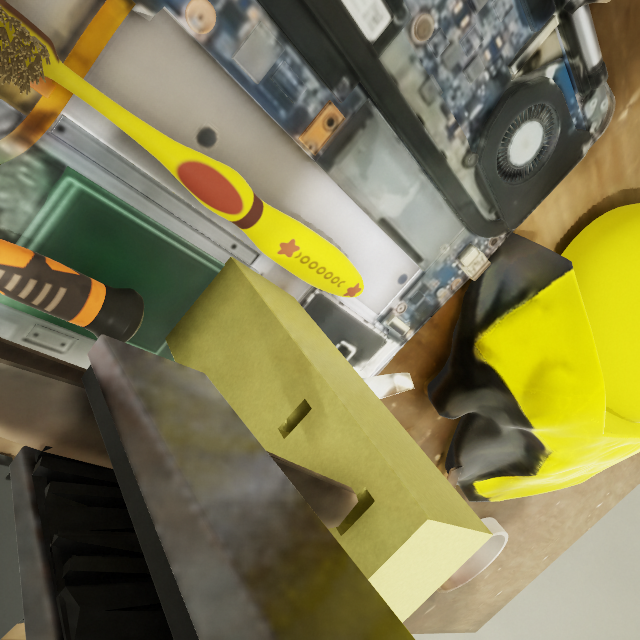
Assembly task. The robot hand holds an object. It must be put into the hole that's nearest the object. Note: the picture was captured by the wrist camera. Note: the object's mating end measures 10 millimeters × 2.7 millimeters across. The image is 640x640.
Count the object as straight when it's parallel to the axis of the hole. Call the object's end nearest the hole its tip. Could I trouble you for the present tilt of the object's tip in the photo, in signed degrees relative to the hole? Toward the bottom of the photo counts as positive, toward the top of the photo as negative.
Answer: +5°

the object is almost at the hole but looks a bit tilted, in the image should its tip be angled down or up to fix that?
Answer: its tip should be angled up.

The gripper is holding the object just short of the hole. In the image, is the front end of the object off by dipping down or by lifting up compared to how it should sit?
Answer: down

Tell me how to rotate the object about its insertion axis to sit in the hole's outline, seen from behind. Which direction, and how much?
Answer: Clockwise, 5 degrees

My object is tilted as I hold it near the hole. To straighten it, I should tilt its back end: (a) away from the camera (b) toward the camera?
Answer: b
